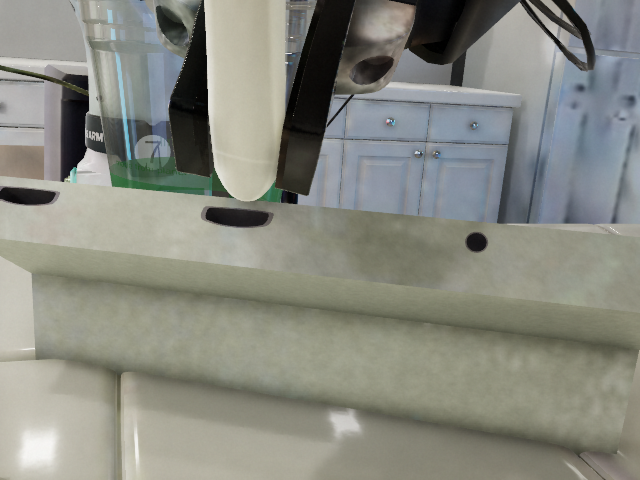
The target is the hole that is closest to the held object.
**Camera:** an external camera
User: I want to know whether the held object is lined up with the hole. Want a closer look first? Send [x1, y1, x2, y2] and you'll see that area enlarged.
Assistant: [120, 80, 360, 320]
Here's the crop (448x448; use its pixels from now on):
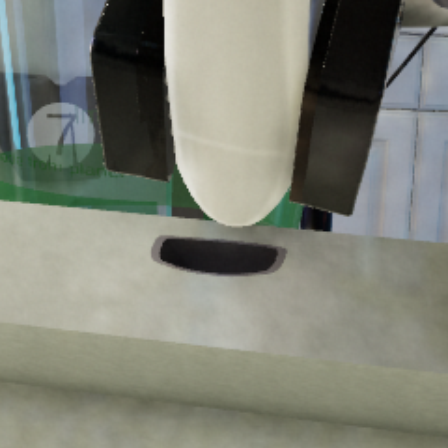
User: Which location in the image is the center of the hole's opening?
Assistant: (217, 257)
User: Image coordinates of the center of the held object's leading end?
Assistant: (234, 220)
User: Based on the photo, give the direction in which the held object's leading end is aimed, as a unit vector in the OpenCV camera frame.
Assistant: [-0.11, 0.34, 0.94]
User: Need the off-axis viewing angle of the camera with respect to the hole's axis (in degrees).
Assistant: 27
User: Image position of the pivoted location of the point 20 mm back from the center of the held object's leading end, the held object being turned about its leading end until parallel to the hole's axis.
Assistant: (185, 140)
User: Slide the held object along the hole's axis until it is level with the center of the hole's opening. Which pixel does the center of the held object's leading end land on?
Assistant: (250, 247)
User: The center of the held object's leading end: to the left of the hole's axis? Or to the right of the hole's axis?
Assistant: Right
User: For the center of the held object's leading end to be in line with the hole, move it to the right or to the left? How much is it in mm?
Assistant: 4 mm left
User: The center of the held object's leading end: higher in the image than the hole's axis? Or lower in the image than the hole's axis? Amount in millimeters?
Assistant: 1 mm higher
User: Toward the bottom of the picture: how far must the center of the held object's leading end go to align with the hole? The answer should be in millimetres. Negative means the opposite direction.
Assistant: 1
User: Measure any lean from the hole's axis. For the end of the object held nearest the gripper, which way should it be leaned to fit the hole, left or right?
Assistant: left
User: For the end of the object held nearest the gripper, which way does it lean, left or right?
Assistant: right
